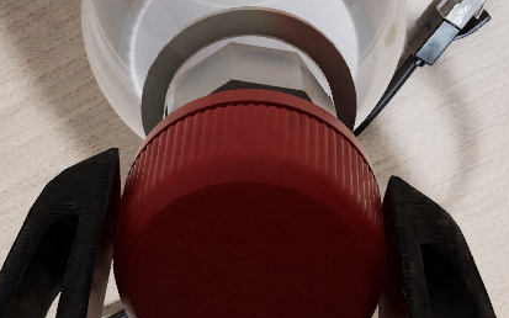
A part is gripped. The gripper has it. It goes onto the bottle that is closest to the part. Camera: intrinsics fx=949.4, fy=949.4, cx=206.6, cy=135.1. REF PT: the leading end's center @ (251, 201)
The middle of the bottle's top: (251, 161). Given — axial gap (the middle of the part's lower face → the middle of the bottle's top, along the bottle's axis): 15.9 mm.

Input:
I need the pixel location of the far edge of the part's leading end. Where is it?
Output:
(257, 302)
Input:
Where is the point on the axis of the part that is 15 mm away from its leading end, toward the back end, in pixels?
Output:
(247, 275)
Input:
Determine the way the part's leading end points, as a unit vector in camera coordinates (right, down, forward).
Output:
[0.07, -0.47, 0.88]
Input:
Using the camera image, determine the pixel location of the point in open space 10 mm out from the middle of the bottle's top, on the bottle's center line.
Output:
(253, 199)
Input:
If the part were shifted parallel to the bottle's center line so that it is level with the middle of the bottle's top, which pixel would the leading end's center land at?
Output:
(248, 140)
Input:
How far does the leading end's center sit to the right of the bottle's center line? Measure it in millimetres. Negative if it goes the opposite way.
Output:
-0.3
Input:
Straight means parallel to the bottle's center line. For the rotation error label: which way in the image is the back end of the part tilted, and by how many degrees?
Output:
Left, 3°
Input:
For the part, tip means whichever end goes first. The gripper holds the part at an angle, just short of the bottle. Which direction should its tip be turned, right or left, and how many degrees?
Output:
Left, 3 degrees
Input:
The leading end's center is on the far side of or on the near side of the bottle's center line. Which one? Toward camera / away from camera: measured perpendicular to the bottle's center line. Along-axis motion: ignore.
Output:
Near side
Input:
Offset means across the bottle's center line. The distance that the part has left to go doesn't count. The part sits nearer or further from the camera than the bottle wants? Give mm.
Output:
Nearer, 3.3 mm.
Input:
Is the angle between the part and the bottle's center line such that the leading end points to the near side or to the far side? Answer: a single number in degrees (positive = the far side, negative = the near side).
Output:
0
